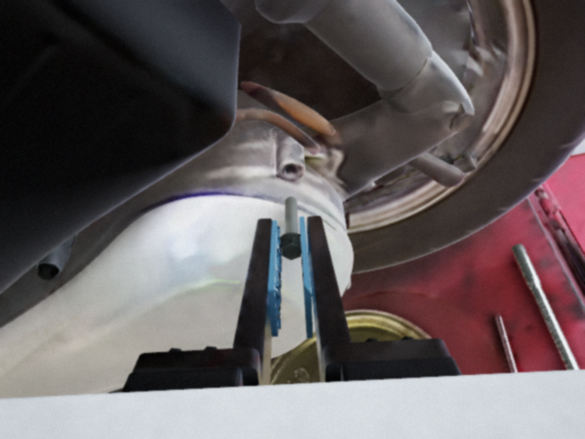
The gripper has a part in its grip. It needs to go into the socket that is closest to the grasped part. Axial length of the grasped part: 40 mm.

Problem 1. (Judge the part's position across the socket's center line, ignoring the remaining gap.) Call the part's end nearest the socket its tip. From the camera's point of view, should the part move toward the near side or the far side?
Toward the near side.
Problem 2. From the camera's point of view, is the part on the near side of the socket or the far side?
The far side.
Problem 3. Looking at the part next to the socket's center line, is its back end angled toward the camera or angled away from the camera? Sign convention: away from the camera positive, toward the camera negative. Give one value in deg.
-14.2
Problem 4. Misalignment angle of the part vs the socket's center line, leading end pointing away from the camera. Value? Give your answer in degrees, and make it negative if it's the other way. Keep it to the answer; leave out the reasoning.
14.2
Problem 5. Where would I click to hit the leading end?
(291, 201)
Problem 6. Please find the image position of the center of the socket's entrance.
(290, 171)
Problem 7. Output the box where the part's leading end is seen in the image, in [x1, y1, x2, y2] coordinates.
[284, 196, 297, 206]
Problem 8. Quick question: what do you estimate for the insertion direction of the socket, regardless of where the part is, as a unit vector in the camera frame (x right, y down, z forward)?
[-0.03, -0.75, 0.66]
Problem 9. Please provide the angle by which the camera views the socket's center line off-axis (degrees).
42.7 deg
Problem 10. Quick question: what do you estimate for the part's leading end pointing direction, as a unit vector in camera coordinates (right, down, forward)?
[-0.01, -0.57, 0.82]
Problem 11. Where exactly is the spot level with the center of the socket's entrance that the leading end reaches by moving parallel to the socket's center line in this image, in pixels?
(290, 176)
